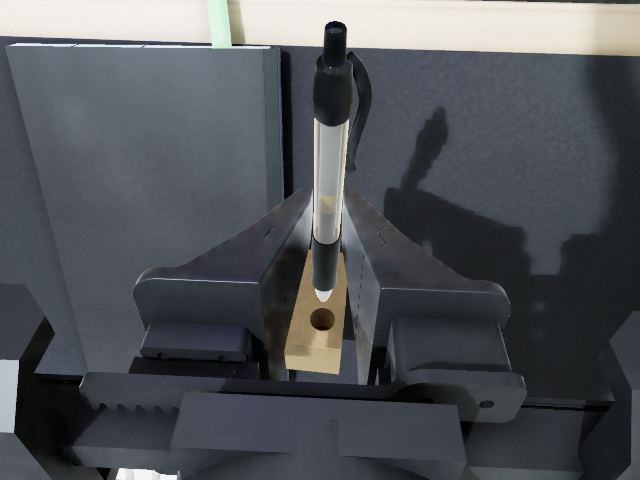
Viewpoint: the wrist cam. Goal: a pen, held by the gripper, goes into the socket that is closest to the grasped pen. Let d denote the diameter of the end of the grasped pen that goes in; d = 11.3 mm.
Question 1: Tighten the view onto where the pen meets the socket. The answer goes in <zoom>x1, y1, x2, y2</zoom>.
<zoom>260, 220, 390, 350</zoom>
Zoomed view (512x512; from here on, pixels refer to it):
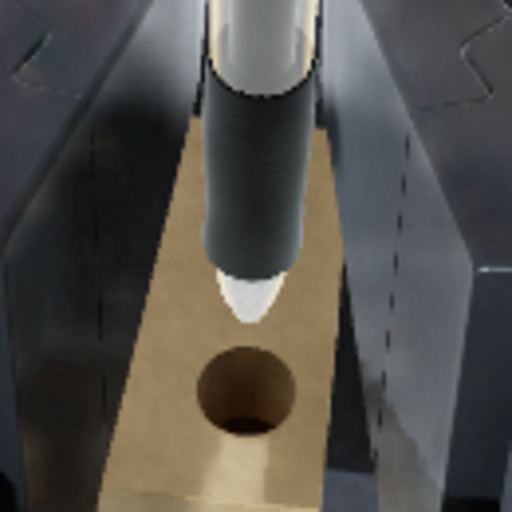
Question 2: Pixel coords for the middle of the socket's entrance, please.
(246, 390)
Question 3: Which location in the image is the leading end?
(249, 309)
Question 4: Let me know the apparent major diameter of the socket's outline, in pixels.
100 px
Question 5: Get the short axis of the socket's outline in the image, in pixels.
90 px
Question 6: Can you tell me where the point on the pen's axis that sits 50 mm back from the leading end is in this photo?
(259, 82)
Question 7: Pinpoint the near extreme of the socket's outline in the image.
(245, 436)
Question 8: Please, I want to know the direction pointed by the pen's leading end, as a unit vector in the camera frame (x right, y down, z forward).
[-0.02, 0.55, 0.84]
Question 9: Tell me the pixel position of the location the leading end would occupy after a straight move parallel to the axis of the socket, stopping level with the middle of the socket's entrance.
(246, 390)
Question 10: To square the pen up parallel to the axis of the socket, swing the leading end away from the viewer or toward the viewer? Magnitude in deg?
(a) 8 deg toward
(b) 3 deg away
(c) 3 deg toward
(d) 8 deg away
c
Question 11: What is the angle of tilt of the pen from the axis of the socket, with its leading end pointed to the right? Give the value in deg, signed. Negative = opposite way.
0
